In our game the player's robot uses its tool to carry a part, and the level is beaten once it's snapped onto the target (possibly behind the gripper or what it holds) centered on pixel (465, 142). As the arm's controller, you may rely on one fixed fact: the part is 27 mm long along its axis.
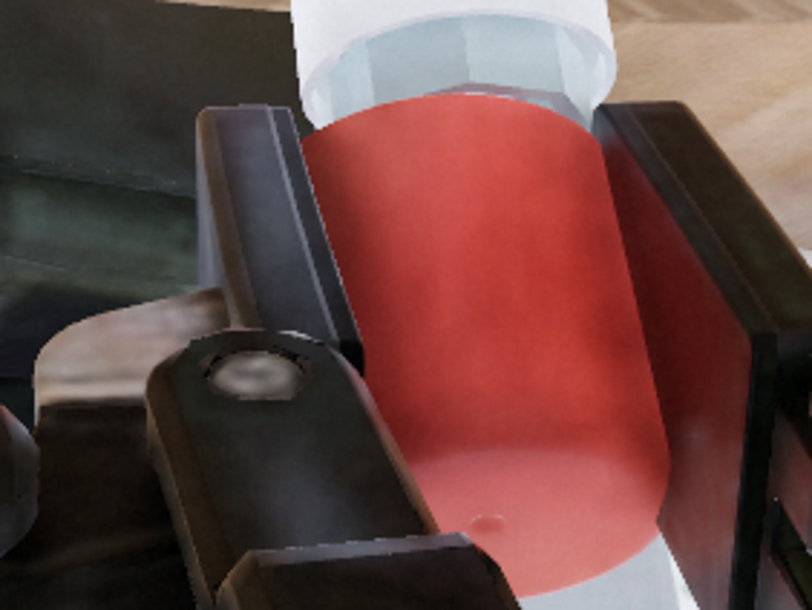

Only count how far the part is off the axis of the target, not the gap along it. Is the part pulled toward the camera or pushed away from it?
pushed
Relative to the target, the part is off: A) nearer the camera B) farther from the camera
B
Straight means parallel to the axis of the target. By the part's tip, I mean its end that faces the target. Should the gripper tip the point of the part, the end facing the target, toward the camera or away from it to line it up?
Toward the camera
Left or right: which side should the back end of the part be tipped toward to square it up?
Left
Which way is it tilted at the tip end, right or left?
left
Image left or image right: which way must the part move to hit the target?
Image right
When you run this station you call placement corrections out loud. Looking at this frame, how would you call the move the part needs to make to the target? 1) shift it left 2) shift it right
2
